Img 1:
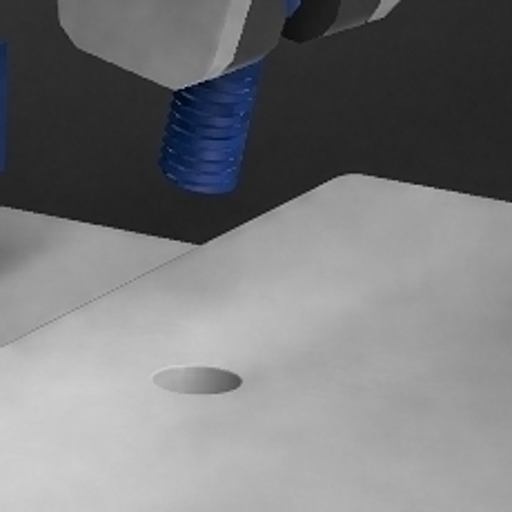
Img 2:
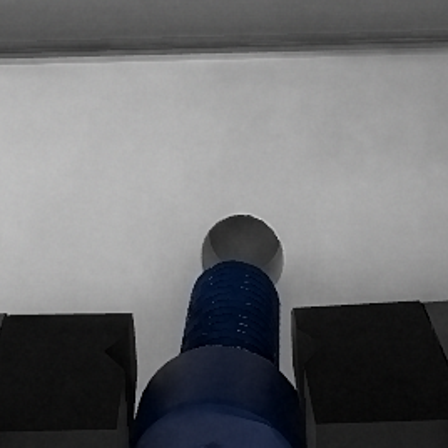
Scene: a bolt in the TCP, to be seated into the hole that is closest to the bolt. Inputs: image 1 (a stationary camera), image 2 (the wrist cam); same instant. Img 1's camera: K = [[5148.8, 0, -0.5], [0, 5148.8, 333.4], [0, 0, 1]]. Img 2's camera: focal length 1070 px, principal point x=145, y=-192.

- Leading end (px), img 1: x=196, y=175
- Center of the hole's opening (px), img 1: x=196, y=378
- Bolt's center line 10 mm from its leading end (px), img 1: x=215, y=85
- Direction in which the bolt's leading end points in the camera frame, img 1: [-0.17, 0.89, 0.43]
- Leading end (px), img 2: x=234, y=301
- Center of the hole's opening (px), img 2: x=242, y=257
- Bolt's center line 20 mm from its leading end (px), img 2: x=222, y=428
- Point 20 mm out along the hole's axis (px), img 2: x=238, y=304
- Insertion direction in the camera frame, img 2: [0.11, 0.19, 0.98]
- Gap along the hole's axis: 21.7 mm
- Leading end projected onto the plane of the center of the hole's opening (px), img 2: x=240, y=251
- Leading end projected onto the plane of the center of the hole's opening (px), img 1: x=190, y=378
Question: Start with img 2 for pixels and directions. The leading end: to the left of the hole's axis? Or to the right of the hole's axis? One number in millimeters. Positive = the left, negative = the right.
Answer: 0.2
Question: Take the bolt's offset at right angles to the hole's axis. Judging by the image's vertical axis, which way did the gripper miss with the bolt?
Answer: Up
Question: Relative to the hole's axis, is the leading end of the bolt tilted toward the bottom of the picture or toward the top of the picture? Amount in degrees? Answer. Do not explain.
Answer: Up, 12°
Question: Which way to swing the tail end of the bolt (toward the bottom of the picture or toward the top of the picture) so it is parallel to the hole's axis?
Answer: Up
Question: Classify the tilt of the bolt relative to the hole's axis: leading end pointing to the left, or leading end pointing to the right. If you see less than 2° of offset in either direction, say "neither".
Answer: neither
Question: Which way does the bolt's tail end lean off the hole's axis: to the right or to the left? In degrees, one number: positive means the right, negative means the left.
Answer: -1
